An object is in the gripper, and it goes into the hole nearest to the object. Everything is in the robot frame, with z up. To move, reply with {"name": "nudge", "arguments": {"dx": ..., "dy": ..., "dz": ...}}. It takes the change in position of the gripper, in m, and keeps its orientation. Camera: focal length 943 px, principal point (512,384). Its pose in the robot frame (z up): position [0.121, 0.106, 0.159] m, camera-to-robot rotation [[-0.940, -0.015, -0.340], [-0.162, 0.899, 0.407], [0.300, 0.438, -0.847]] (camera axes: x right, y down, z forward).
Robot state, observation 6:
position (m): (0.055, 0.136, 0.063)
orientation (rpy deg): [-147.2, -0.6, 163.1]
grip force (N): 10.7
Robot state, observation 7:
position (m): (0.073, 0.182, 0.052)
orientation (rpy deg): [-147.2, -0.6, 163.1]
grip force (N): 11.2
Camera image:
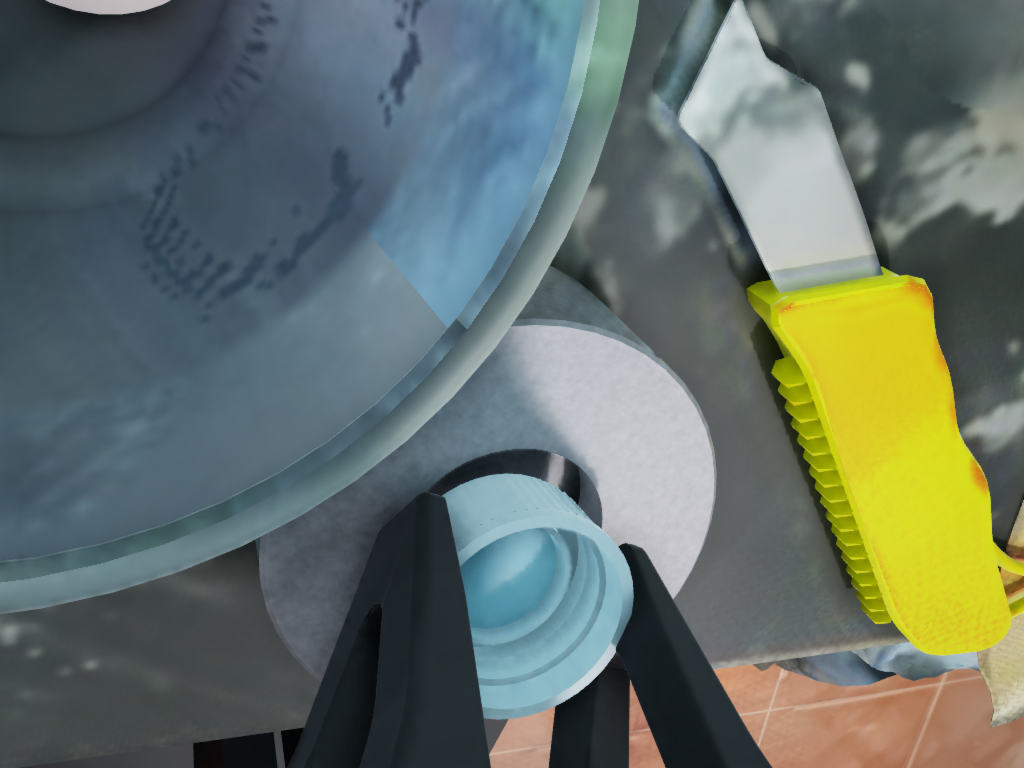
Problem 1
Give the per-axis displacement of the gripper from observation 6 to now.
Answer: (0.018, 0.046, -0.011)
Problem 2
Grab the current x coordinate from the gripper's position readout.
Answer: 0.073 m
